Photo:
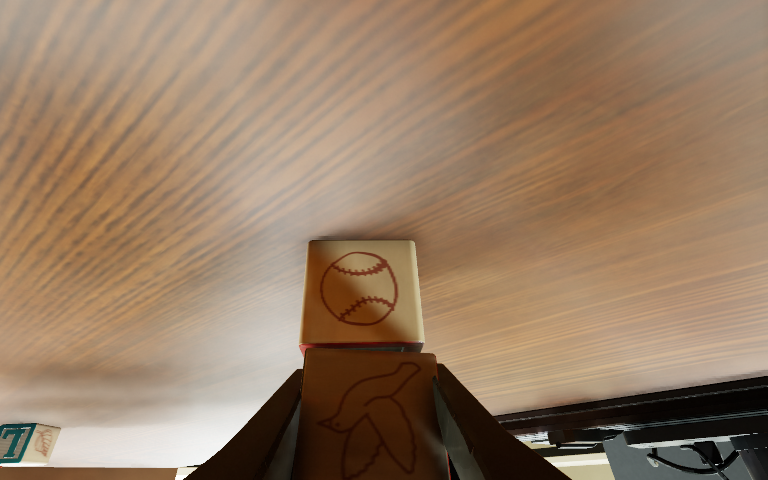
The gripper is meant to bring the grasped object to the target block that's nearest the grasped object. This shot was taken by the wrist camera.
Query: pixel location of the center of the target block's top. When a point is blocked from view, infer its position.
(362, 361)

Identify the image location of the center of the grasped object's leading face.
(364, 371)

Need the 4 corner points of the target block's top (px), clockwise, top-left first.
(296, 345), (426, 342), (412, 374), (310, 377)

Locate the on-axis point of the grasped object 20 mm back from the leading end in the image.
(363, 459)

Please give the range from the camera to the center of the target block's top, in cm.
10.4 cm

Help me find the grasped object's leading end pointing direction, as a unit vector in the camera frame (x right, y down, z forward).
[-0.03, -0.76, 0.65]

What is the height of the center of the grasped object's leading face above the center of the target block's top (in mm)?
3 mm

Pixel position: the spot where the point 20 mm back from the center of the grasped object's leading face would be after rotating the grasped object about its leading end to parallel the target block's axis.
(365, 460)

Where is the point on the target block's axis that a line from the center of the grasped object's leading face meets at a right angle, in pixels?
(362, 371)

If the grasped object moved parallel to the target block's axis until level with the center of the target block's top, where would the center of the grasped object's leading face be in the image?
(364, 361)

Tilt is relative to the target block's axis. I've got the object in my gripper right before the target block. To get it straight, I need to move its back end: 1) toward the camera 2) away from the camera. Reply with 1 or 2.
2

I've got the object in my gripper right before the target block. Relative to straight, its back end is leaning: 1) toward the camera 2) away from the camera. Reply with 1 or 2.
1

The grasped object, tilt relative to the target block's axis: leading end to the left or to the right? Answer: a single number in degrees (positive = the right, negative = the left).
1.0

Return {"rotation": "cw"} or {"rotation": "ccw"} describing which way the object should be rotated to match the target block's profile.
{"rotation": "ccw"}

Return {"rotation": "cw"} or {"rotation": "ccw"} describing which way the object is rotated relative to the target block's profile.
{"rotation": "cw"}

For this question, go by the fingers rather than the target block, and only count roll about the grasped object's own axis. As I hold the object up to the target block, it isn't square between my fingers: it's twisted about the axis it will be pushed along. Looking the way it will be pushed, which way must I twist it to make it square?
Counterclockwise

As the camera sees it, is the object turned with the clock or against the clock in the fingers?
with
